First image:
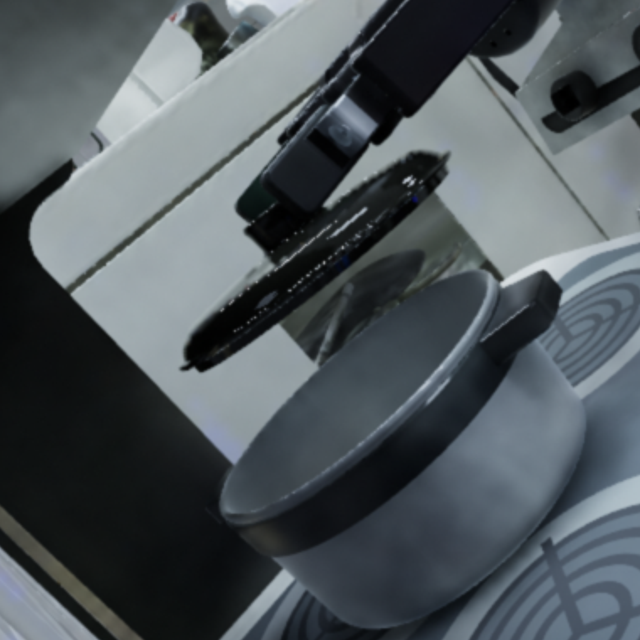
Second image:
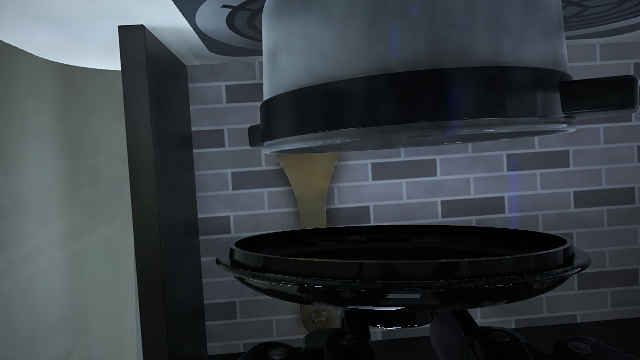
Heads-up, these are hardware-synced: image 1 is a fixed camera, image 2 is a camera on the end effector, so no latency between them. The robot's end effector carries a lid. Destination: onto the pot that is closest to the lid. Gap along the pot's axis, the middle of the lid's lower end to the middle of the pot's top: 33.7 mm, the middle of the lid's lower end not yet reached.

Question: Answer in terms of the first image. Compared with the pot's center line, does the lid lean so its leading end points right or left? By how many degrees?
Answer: 2° left
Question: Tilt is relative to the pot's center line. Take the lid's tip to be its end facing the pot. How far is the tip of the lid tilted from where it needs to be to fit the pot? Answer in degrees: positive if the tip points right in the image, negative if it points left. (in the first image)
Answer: -2°
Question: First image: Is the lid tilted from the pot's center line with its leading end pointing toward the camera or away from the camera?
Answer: toward
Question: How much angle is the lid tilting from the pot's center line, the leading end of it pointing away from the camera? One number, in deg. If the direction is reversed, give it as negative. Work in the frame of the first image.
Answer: -3
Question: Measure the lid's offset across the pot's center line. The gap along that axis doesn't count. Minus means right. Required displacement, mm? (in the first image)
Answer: 19.8 mm
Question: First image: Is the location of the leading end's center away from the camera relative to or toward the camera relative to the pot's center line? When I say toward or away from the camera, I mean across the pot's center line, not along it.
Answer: away
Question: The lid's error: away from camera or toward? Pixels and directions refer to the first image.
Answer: Away from the camera.
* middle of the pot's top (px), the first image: (353, 385)
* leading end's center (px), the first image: (324, 268)
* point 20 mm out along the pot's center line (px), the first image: (314, 342)
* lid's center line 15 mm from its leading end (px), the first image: (297, 235)
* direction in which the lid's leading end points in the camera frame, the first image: [0.61, 0.77, 0.18]
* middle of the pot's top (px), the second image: (409, 144)
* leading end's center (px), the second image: (391, 237)
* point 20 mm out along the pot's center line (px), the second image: (412, 192)
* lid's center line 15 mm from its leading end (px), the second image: (392, 279)
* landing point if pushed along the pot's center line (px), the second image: (386, 143)
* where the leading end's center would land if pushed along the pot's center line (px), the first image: (384, 336)
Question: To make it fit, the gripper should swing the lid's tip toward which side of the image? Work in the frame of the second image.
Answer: Left
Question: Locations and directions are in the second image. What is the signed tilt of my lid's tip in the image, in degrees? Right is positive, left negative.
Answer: 2°
